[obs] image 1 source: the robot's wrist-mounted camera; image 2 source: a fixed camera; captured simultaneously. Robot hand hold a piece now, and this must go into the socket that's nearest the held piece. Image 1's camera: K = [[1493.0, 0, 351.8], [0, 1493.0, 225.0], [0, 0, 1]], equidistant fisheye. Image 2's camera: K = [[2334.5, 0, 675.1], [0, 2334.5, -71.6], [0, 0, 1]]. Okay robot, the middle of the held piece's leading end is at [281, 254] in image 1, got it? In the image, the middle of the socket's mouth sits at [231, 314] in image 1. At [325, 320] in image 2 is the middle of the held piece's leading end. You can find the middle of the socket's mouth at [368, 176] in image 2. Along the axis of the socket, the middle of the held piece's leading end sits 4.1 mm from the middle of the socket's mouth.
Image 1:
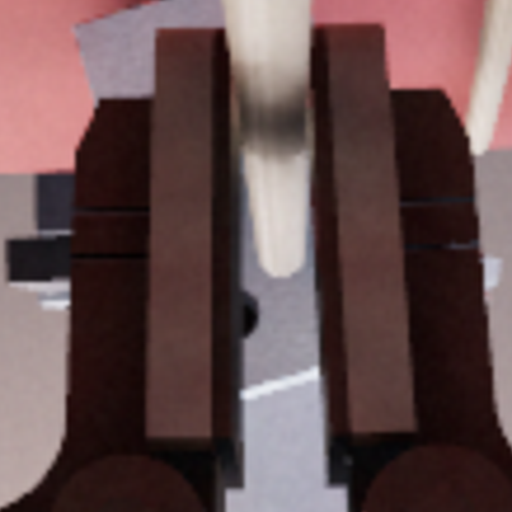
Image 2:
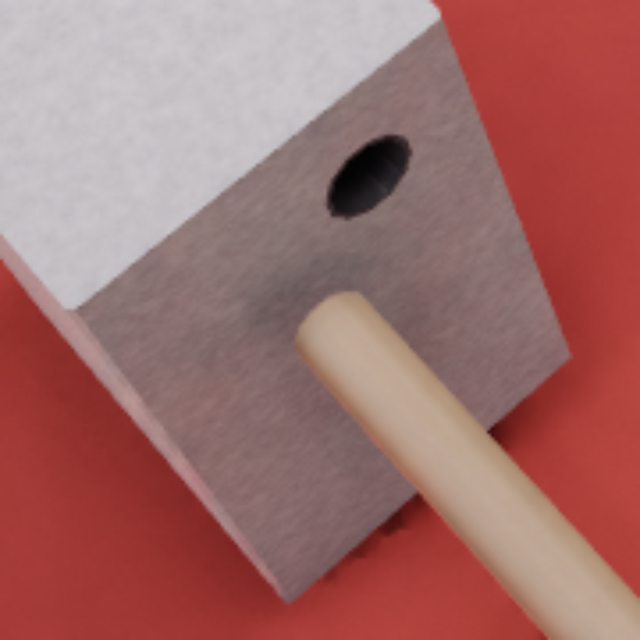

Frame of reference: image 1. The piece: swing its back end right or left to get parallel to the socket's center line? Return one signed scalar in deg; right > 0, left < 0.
1
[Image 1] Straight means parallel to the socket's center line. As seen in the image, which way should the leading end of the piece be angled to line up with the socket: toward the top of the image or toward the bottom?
top
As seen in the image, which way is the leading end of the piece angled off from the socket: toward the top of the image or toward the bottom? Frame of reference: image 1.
bottom
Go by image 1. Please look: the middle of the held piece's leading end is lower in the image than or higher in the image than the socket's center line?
Higher
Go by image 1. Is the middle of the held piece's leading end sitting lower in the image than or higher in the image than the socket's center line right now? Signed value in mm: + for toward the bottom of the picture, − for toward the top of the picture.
-8
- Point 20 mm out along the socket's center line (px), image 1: [226, 302]
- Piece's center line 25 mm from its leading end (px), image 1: [279, 219]
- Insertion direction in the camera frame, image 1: [-0.05, 0.13, 0.99]
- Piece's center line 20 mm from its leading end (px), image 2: [484, 497]
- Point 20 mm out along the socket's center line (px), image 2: [529, 338]
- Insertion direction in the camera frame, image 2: [-0.67, -0.55, 0.51]
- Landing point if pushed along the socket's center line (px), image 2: [295, 287]
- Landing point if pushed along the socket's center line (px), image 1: [281, 257]
